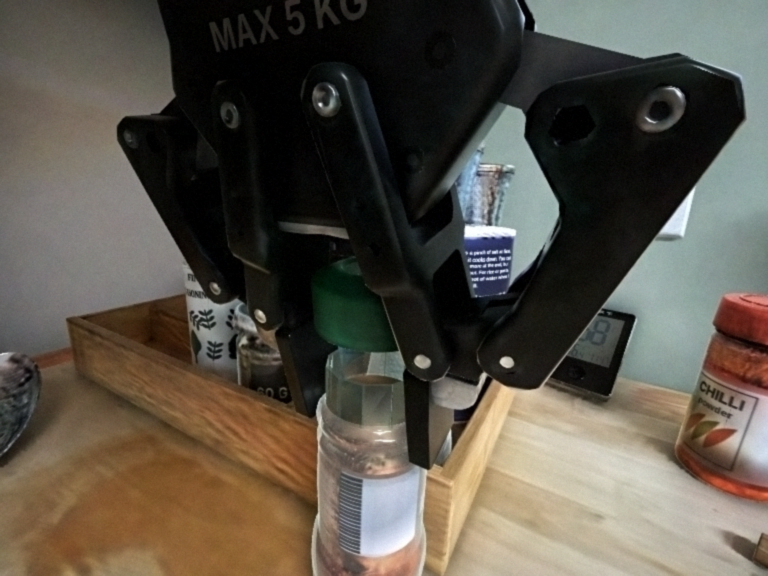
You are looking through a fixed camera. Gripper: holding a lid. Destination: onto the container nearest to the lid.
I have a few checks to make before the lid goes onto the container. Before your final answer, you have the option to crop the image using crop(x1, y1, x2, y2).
crop(240, 260, 430, 450)
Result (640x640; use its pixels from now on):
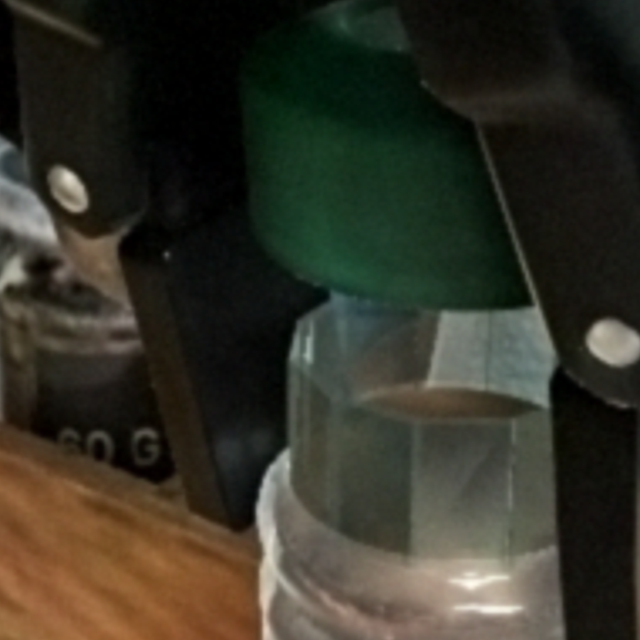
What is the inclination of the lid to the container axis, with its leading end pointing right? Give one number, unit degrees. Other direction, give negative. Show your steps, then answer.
Leading end at (459, 212)
10 mm back along its center line: (461, 115)
If it were straight, that would be at (462, 112)
The difference has a component of 1.1 px left
At about 10.55 px/mm, that's 1.1 / 10.55 = 0.1 mm
Its tail end leans asin(0.1 / 10) = 1° that way, so its leading end points right
Answer: 1
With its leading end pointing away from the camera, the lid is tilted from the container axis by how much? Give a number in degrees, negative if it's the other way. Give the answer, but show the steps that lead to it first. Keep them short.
Leading end at (459, 212)
10 mm back along its center line: (461, 115)
If it were straight, that would be at (462, 112)
The difference has a component of 2.3 px towards the camera
At about 2.77 px/mm, that's 2.3 / 2.77 = 0.8 mm
Its tail end leans asin(0.8 / 10) = 5° that way, so its leading end points away from the camera
Answer: 5
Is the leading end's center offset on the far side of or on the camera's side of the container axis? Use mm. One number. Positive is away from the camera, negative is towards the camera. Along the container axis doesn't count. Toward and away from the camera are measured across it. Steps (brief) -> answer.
Leading end at (459, 212), container at (459, 341)
Gap along the axis ≈ 14.9 mm
Pushed straight on, it lands at (453, 352)
Its miss has a component of 11.8 px towards the camera
Scale that way ≈ 4.44 px/mm
Offset = 11.8 / 4.44 = 2.7 mm
Answer: -2.7
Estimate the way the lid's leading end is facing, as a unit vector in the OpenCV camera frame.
[-0.03, 0.94, 0.33]
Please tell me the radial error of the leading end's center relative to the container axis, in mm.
2.7 mm
